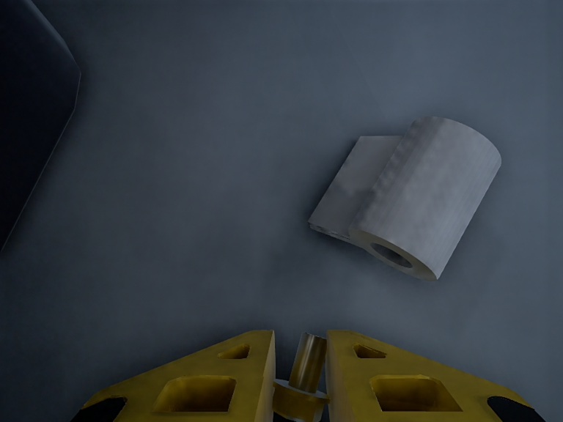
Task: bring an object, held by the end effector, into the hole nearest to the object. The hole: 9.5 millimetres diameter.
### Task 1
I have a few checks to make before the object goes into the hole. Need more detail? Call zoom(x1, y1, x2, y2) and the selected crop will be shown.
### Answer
zoom(180, 172, 430, 422)
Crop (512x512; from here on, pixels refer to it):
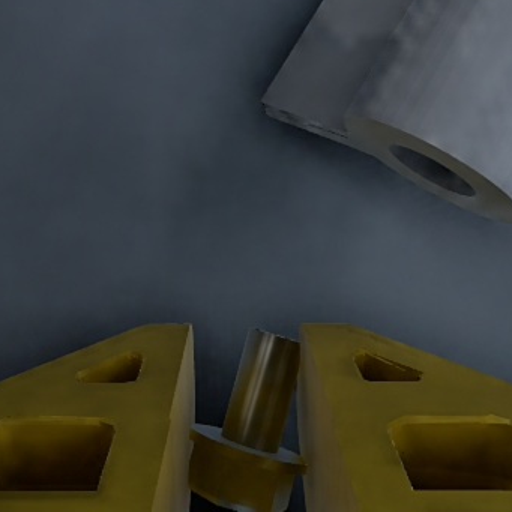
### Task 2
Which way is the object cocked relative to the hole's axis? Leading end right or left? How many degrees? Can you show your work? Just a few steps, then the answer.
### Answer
Leading end at (277, 335)
10 mm back along its center line: (251, 433)
If it were straight, that would be at (226, 421)
The difference has a component of 27.6 px right
At about 10.07 px/mm, that's 27.6 / 10.07 = 2.7 mm
Its back end leans asin(2.7 / 10) = 16° that way, so its leading end points left
Final answer: Left, 16°
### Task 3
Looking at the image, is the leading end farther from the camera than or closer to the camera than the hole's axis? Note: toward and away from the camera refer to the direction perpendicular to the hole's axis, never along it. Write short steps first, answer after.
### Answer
Leading end at (277, 335), hole at (431, 170)
Gap along the axis ≈ 21.7 mm
Pushed straight in, it lands at (381, 158)
Its miss has a component of 14.6 px farther from the camera
Scale that way ≈ 1.95 px/mm
Offset = 14.6 / 1.95 = 7.5 mm
Final answer: Farther
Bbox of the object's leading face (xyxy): [249, 327, 305, 343]
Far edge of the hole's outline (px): (425, 178)
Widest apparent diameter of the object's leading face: 58 px
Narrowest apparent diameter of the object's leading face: 1 px
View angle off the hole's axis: 78°
